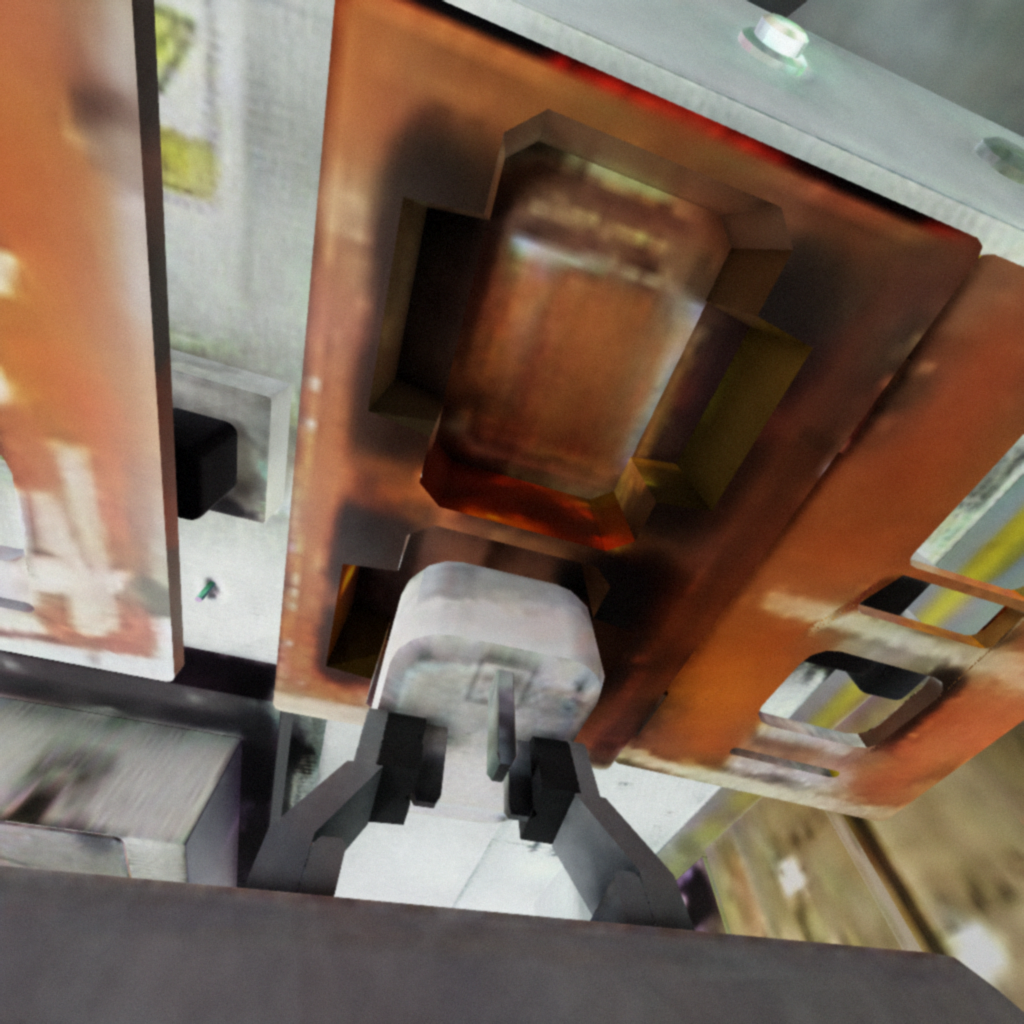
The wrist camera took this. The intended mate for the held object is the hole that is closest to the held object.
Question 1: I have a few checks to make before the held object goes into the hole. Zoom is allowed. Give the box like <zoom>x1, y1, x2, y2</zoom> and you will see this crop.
<zoom>260, 480, 750, 970</zoom>
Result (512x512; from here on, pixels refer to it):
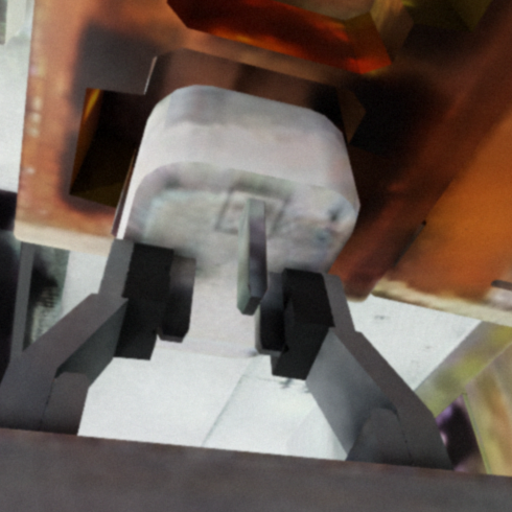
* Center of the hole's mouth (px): [226, 177]
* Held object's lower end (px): [225, 188]
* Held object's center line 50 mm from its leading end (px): [215, 364]
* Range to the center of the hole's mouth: 15.6 cm
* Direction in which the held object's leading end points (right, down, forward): [-0.02, -0.50, 0.86]
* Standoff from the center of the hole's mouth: 1.2 mm
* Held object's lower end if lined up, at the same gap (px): [226, 180]
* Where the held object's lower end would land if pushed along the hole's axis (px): [225, 185]

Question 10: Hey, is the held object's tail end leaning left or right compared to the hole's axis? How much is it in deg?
Right, 1.0°

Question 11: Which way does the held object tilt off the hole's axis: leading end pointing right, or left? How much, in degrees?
Left, 1.0°

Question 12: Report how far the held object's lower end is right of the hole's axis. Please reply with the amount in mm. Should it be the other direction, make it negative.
-0.3

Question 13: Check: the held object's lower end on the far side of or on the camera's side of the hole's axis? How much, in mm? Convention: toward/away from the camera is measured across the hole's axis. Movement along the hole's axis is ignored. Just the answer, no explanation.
Far side, 3.4 mm
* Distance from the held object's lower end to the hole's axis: 3.5 mm
